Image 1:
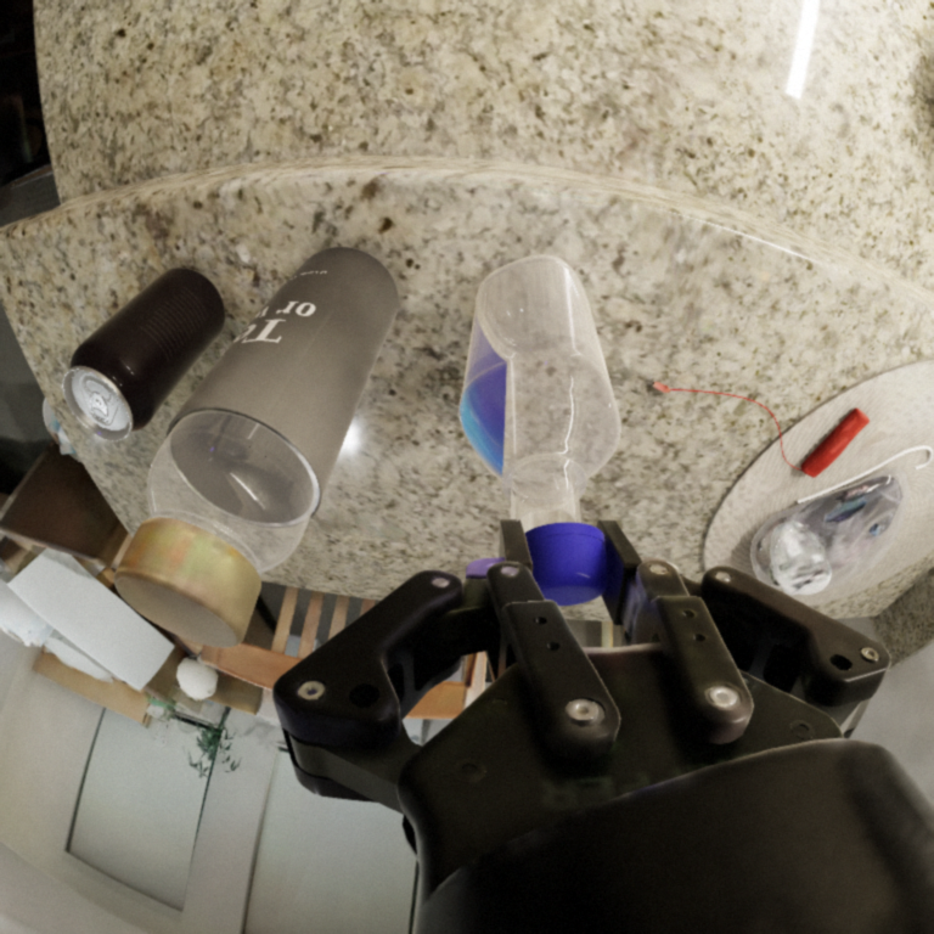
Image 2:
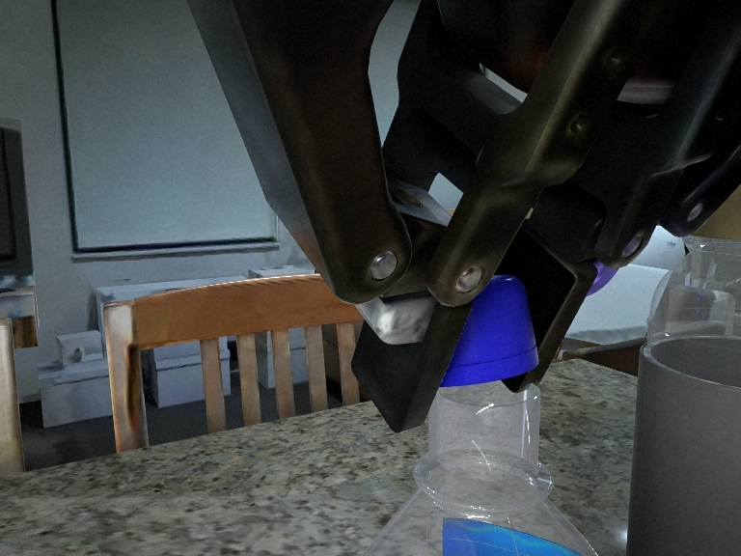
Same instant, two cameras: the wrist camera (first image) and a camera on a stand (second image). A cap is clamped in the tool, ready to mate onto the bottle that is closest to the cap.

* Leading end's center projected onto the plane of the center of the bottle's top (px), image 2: (470, 393)
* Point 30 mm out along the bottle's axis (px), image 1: (547, 605)

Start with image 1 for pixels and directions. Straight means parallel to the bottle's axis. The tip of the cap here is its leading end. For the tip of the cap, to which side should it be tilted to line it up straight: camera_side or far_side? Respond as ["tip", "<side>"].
["tip", "far_side"]

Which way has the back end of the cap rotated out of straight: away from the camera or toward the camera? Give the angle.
Away from the camera, 12°
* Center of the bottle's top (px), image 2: (484, 388)

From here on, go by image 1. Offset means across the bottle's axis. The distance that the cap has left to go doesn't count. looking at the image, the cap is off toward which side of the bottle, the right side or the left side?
the right side

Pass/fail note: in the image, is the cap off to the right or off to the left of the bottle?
Off to the right

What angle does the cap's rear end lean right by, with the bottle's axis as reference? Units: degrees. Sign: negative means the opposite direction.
1
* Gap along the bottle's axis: 5.4 mm
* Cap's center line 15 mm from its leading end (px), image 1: (563, 582)
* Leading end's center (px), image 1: (561, 541)
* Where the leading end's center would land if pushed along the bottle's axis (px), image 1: (560, 528)
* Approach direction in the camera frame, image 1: [0.08, -0.71, 0.70]
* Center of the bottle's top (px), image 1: (545, 529)
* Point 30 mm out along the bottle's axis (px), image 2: (487, 259)
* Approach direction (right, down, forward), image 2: [0.01, 0.99, 0.16]
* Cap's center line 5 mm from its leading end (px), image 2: (467, 348)
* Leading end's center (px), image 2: (470, 370)

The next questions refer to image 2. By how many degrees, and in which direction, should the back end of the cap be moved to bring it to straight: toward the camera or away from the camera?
6°, toward the camera
